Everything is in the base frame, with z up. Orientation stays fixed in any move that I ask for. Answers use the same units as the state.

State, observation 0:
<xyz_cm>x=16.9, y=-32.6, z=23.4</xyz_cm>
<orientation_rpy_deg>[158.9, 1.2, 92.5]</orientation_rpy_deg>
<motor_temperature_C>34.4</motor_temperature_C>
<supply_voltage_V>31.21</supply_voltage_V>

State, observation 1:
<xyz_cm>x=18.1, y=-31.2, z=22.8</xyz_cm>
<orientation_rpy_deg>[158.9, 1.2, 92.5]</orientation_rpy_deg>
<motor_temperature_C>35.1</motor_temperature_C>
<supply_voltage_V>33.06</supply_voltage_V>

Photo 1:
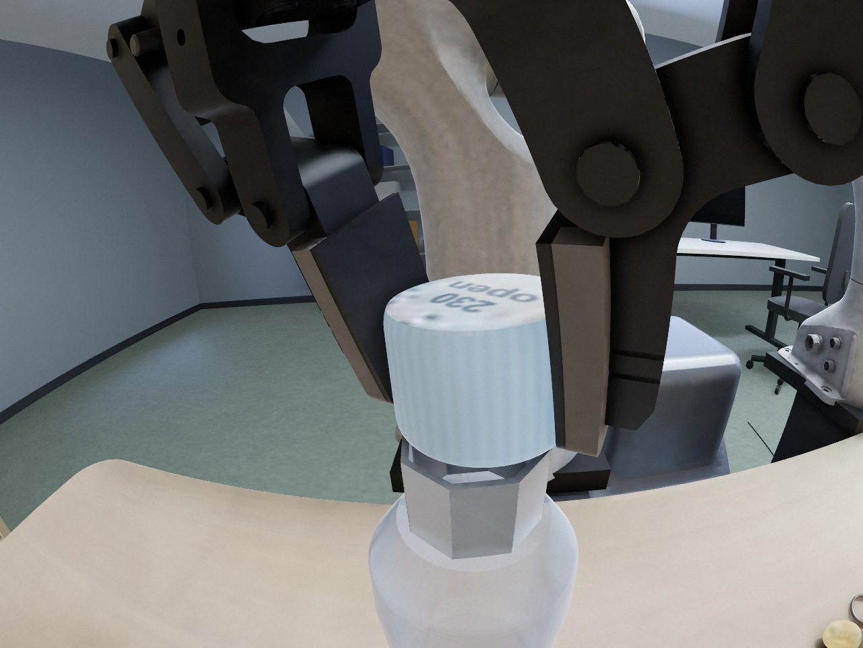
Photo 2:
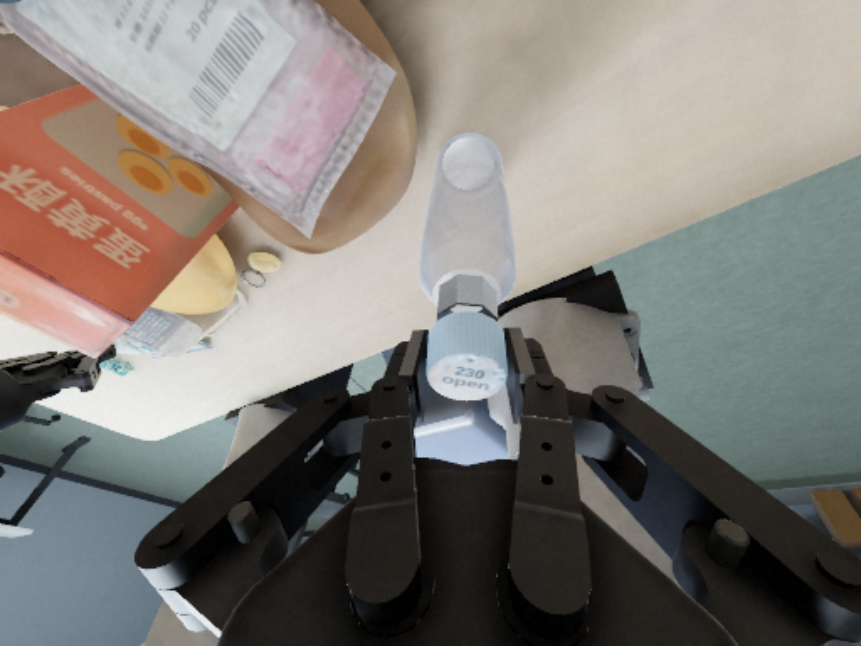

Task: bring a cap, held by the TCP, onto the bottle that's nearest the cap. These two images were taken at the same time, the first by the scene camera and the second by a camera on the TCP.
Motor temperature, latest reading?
35.1 C
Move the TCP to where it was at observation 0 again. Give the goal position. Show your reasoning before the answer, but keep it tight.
Now at x=18.1, y=-31.2, z=22.8
Move by x=-1.2, y=-1.4, z=0.6
x: 18.1 - 1.2 = 16.9
y: -31.2 - 1.4 = -32.6
z: 22.8 + 0.6 = 23.4
So: x=16.9, y=-32.6, z=23.4
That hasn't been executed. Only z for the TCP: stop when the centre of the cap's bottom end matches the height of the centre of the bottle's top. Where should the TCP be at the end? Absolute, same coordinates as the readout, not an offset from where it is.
x=18.1, y=-31.2, z=22.4
